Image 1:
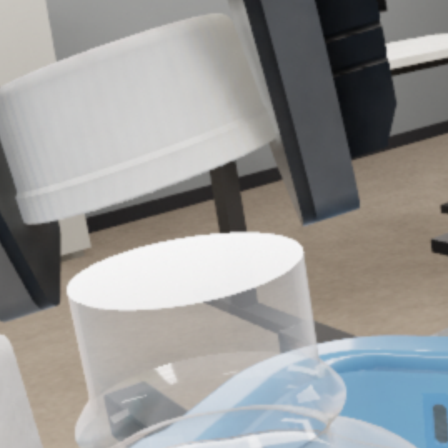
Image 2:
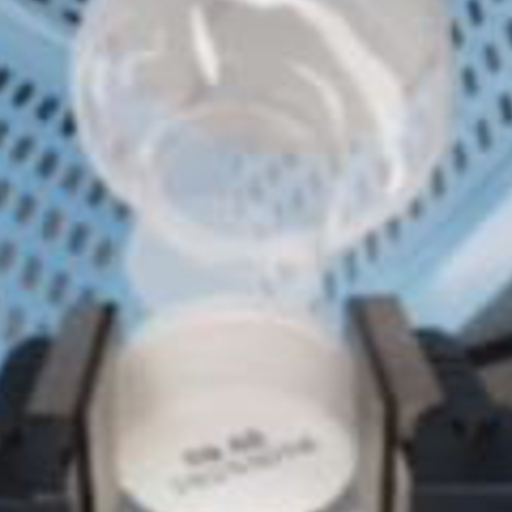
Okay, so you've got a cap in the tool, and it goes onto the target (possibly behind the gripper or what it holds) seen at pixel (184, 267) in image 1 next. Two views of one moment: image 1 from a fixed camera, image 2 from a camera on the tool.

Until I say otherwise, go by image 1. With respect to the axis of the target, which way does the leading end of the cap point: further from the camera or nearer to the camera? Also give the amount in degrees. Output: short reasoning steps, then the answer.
If it were straight, the cap would be seen about 80° from end-on
It's seen about 85° from end-on
Its tail end leans 85 - 80 = 5° further from the camera, so its leading end points nearer to the camera
Final answer: 5° nearer

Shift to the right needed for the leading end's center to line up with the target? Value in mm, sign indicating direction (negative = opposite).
+1.9

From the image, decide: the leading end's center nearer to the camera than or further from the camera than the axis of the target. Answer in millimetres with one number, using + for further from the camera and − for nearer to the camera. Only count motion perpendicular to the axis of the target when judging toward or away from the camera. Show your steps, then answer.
Image 1: leading end at (150, 177), target at (184, 267)
Image 2: leading end at (233, 376), target at (221, 272)
Let g be the gap along the axis, d the offset away from image 1's camera, and s the offset to the right in image 1
s ≈ -1.9 mm
In image 1 it looks 10.7 mm out along the axis: 0.96 g + 0.27 d = 10.7
In image 2 it looks 12.6 mm out along the axis: 0.67 g + 0.72 d + 0.18 s = 12.6
Solving: g = 8.2 mm, d = 10.3 mm
Final answer: +10.3

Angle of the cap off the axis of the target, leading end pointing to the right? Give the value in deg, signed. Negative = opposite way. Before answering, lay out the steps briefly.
Leading end at (150, 177)
10 mm back along its center line: (121, 93)
If it were straight, that would be at (135, 90)
The difference has a component of 14.1 px to the left
At about 8.88 px/mm, that's 14.1 / 8.88 = 1.6 mm
Its tail end leans asin(1.6 / 10) = 9° that way, so its leading end points to the right
Final answer: +9
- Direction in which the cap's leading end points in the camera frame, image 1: [0.32, 0.94, 0.10]
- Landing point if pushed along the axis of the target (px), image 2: (241, 332)
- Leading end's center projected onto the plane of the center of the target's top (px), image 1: (162, 245)

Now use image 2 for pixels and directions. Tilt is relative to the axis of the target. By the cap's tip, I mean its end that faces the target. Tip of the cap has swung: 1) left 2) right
1

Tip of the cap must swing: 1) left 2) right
2
